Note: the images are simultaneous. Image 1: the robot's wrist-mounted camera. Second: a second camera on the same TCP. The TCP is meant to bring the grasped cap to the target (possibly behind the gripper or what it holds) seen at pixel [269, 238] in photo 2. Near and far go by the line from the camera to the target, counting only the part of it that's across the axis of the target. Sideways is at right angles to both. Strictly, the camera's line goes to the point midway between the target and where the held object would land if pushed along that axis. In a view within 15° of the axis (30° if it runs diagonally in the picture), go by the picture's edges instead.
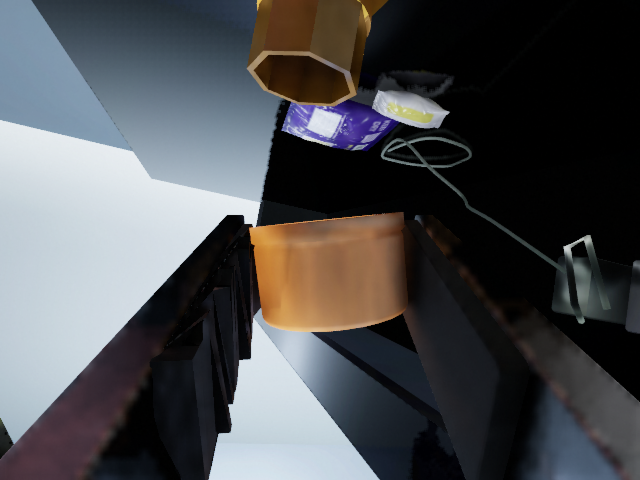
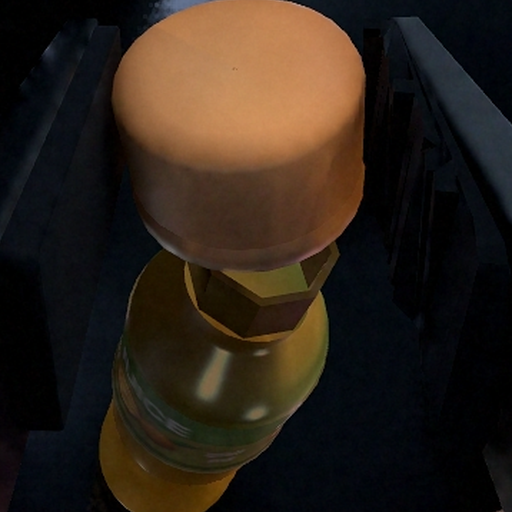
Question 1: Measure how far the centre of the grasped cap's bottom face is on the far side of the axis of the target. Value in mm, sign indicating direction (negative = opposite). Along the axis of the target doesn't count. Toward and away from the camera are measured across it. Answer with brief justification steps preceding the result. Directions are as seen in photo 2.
Photo 2: leading end at (246, 174), target at (269, 238)
Photo 1: leading end at (325, 219), target at (302, 82)
Let g be the gap along the axis, d the offset away from photo 2's camera, and s the offset to the right in photo 2
s ≈ -7.1 mm
In photo 2 it looks 6.3 mm out along the axis: 0.52 g + 0.85 d + 0.04 s = 6.3
In photo 1 it looks 24.4 mm out along the axis: 0.9 g + 0.42 d - 0.11 s = 24.4
Solving: g = 31.7 mm, d = -11.6 mm
So: -11.6
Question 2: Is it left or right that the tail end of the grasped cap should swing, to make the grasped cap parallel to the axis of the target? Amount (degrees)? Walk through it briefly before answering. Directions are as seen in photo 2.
Leading end at (246, 174)
10 mm back along its center line: (240, 123)
If it were straight, that would be at (263, 131)
The difference has a component of 23.9 px left
At about 8.02 px/mm, that's 23.9 / 8.02 = 3.0 mm
Its tail end leans asin(3.0 / 10) = 17° that way, so its leading end points right
So: 17 deg right
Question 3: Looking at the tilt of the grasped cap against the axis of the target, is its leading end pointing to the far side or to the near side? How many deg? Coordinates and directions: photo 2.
1 deg to the near side
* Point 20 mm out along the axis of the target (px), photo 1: (286, 166)
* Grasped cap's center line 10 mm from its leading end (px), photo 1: (330, 268)
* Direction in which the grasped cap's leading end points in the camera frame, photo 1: [-0.10, -0.99, -0.06]
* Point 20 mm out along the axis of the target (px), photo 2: (299, 178)
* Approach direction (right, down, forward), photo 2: [-0.14, 0.59, 0.80]
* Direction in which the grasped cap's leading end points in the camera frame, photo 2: [0.13, 0.69, 0.72]
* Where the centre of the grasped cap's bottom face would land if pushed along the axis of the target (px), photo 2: (209, 274)
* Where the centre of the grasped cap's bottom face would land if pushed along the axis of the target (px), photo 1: (351, 72)
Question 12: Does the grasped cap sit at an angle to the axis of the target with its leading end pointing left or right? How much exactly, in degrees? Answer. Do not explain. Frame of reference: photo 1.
16 deg left
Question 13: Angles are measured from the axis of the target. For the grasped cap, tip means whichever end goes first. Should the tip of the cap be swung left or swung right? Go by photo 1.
It should be swung right.
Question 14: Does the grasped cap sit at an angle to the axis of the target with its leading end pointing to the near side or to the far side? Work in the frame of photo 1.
Near side
